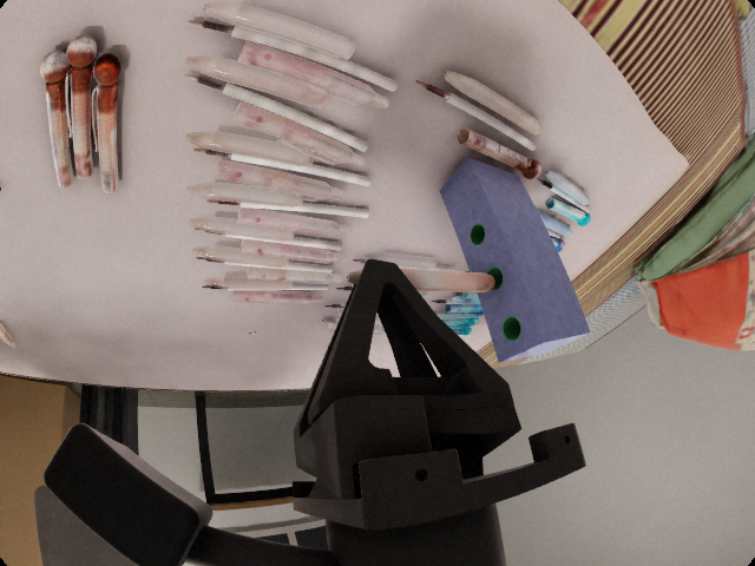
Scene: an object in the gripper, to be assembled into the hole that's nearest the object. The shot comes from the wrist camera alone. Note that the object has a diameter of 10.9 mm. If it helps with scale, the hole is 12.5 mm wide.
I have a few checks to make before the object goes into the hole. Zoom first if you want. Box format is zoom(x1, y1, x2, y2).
zoom(410, 230, 530, 350)
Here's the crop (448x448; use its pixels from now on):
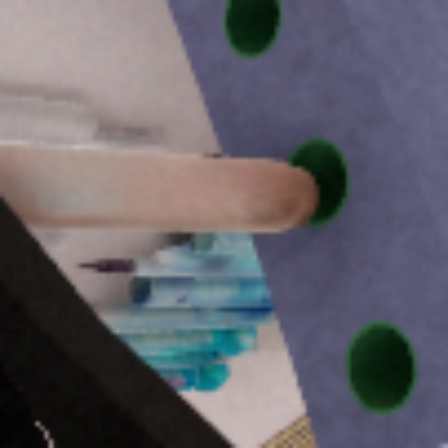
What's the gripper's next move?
Move the object 2 mm up in the image and 2 mm closer to the camera. Then guide it straight in.
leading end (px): (296, 197)
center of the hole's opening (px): (316, 182)
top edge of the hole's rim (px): (317, 141)
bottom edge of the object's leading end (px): (295, 227)
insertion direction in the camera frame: [0.89, 0.02, 0.45]
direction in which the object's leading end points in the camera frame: [0.90, 0.03, 0.43]
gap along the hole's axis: 3 mm
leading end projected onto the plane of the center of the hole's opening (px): (308, 197)
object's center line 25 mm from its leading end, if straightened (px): (175, 193)
